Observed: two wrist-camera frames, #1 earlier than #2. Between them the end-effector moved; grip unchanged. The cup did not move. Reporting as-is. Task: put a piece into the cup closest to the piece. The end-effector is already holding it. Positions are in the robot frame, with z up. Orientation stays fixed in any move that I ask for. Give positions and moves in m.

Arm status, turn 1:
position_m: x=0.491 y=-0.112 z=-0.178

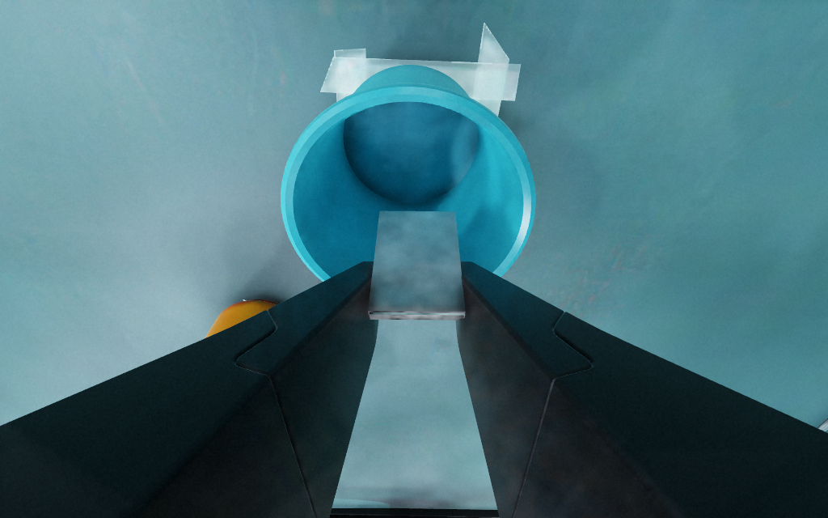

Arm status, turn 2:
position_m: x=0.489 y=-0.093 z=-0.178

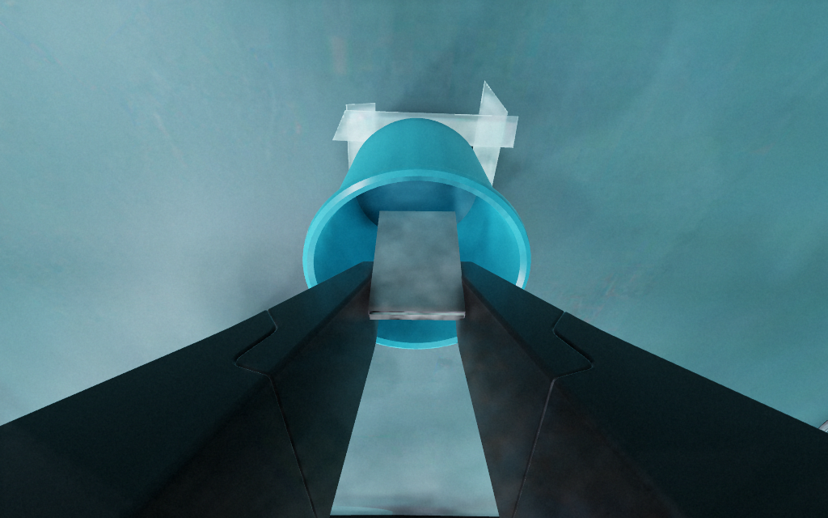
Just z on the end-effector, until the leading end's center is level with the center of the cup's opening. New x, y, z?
x=0.489 y=-0.093 z=-0.182
